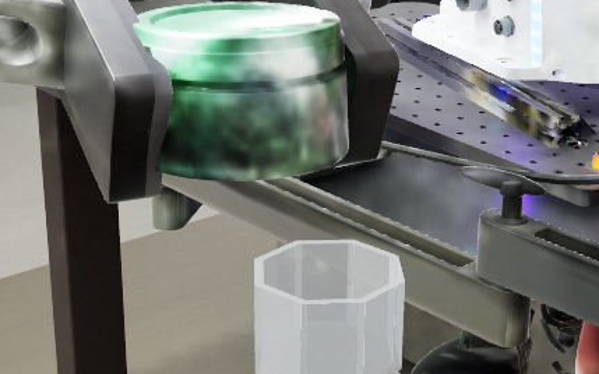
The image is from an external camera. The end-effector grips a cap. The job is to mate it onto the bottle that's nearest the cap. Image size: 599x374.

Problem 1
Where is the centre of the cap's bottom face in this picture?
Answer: (244, 151)

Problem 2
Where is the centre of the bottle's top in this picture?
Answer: (328, 269)

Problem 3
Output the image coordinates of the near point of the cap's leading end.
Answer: (240, 182)

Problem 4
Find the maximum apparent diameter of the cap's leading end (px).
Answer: 211

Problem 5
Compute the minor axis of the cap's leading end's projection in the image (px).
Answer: 57

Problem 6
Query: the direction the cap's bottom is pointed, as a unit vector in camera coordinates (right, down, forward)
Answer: [-0.03, 0.96, 0.29]

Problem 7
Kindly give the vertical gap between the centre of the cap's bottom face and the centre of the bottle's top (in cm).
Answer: 2.27

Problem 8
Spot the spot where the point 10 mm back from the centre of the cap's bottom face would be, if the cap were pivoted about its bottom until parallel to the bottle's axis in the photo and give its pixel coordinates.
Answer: (243, 86)

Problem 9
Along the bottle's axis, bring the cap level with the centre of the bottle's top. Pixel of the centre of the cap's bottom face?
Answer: (246, 288)

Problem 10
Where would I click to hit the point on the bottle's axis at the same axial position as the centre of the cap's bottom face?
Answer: (330, 137)

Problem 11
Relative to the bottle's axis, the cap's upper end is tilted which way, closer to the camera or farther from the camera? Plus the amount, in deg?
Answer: 4 deg farther

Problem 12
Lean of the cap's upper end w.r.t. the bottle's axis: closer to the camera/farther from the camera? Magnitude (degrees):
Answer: 4 deg farther

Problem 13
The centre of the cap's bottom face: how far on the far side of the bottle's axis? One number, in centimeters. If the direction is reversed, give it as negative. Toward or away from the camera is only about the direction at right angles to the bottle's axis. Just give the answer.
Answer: -0.62

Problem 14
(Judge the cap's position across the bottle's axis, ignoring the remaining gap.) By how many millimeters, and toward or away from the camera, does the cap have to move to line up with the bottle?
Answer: 6.2 mm away from the camera.

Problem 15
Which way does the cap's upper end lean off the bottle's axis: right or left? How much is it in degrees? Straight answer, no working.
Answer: 2 deg left

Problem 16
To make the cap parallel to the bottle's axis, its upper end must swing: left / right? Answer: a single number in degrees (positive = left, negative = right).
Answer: -2
